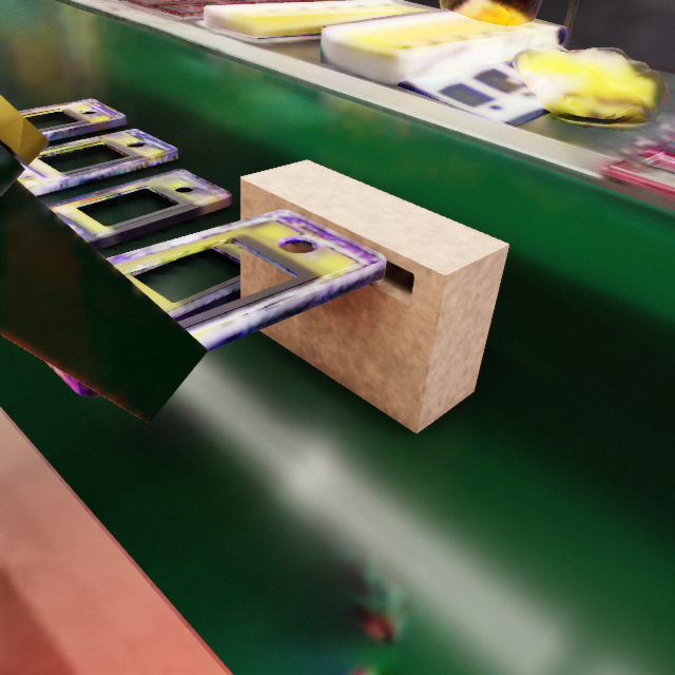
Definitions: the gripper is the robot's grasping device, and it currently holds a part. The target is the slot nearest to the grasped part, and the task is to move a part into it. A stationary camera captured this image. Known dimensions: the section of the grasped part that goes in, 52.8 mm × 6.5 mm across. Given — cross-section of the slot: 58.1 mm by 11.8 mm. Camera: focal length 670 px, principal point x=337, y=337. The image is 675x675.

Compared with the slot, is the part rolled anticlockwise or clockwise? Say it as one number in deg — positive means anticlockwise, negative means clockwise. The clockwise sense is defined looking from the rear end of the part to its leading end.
+1
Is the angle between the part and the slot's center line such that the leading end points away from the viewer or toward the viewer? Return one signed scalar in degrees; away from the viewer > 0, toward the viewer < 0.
-1
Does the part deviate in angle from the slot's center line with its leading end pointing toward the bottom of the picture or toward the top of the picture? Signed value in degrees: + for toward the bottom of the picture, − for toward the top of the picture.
+1
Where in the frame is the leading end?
x=335, y=239
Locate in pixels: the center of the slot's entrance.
x=347, y=257
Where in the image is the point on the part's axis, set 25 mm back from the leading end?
x=279, y=258
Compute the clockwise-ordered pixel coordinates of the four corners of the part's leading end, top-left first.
x=288, y=208, x=389, y=257, x=387, y=274, x=287, y=224
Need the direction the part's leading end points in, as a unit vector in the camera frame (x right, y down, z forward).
[0.72, -0.33, 0.61]
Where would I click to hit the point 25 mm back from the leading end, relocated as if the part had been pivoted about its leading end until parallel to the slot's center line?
x=280, y=259
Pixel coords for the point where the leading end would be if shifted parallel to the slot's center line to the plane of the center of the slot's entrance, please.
x=338, y=238
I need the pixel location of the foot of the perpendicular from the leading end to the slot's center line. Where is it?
x=344, y=258
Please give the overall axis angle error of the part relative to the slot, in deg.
2
